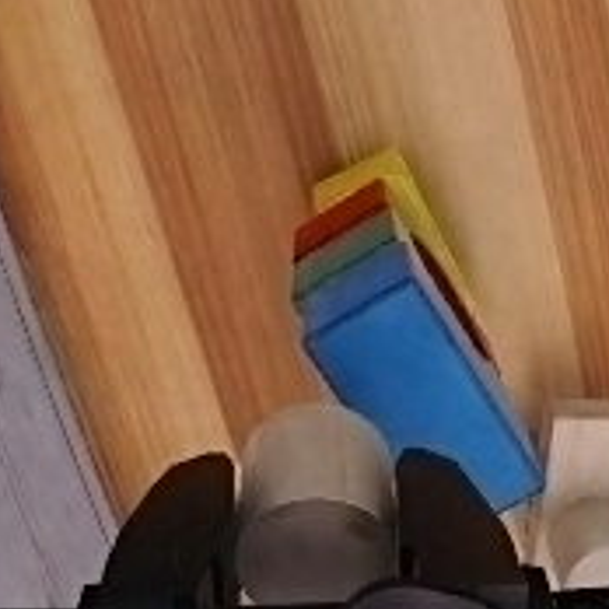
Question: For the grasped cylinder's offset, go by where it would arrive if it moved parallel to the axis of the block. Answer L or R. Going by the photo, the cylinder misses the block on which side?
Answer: L
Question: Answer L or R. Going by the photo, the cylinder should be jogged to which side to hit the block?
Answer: R
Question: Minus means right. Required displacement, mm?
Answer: -23.6 mm
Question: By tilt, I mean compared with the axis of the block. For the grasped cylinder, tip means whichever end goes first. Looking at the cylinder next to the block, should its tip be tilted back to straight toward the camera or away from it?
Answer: Its tip should be tilted back away from the camera.
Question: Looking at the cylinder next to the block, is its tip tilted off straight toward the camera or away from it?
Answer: Its tip is tilted off toward the camera.
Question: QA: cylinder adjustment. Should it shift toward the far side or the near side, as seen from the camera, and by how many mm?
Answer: Far side, 7.0 mm
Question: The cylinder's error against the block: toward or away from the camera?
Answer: Toward
